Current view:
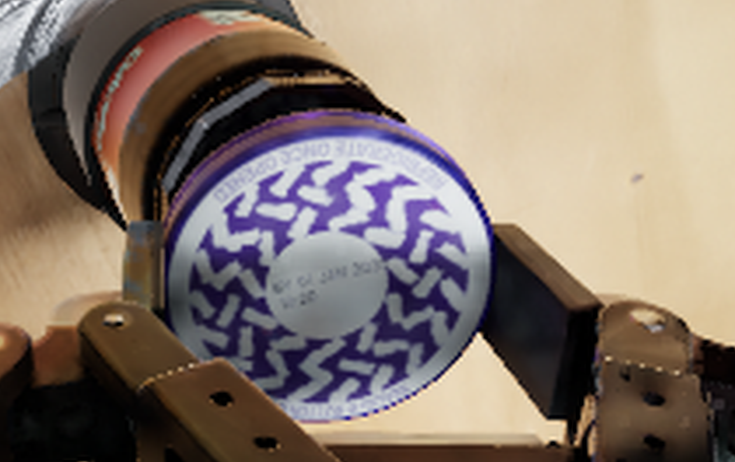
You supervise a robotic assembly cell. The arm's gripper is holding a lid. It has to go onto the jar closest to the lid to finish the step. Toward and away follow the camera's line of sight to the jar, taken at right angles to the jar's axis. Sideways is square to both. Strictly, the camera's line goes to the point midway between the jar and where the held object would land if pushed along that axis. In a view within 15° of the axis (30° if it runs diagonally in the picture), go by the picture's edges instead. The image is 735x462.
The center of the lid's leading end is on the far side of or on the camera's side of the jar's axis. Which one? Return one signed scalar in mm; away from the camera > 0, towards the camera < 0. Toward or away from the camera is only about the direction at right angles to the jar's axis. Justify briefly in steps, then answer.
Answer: Leading end at (319, 267), jar at (301, 218)
Gap along the axis ≈ 12.9 mm
Pushed straight on, it lands at (297, 242)
Its miss has a component of 15.4 px away from the camera
Scale that way ≈ 4.0 px/mm
Offset = 15.4 / 4.0 = 3.8 mm
Answer: 3.8

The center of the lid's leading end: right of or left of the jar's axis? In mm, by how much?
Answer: left, 4.3 mm

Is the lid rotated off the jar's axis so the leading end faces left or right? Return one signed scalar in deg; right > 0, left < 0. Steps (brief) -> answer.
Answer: Leading end at (319, 267)
10 mm back along its center line: (327, 291)
If it were straight, that would be at (337, 288)
The difference has a component of 9.5 px left
At about 5.19 px/mm, that's 9.5 / 5.19 = 1.8 mm
Its back end leans asin(1.8 / 10) = 10° that way, so its leading end points right
Answer: 10
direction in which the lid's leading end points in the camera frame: [0.01, -0.42, 0.91]
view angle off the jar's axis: 30°
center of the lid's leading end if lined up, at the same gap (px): (323, 241)
